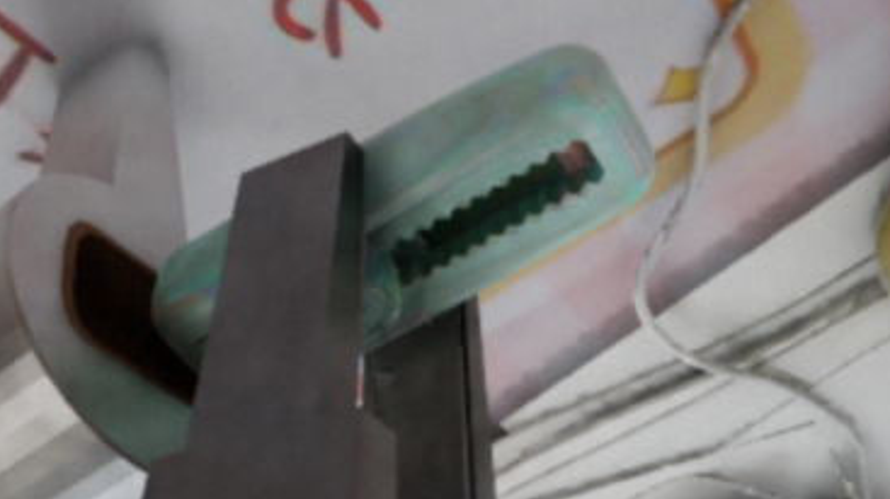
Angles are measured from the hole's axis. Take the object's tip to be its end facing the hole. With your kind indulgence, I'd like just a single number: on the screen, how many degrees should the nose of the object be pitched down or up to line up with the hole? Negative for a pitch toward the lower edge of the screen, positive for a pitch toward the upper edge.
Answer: -4°
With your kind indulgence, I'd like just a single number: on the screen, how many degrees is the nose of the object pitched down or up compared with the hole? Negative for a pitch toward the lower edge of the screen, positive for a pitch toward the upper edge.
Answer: +4°
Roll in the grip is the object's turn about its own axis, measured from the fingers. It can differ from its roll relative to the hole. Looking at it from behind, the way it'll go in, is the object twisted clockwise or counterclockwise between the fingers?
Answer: clockwise
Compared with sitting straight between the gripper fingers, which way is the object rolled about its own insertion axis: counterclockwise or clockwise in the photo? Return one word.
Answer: clockwise
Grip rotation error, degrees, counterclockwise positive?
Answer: -12°
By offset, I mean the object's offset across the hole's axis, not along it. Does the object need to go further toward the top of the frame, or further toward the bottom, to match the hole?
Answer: Further toward the top
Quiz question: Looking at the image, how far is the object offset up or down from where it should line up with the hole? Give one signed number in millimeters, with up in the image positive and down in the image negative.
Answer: -5.2 mm
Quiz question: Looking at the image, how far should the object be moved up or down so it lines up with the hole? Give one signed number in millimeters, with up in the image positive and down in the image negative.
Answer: +5.2 mm
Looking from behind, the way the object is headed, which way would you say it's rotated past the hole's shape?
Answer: Clockwise.
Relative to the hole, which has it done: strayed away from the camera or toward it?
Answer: away
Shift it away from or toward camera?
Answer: Toward
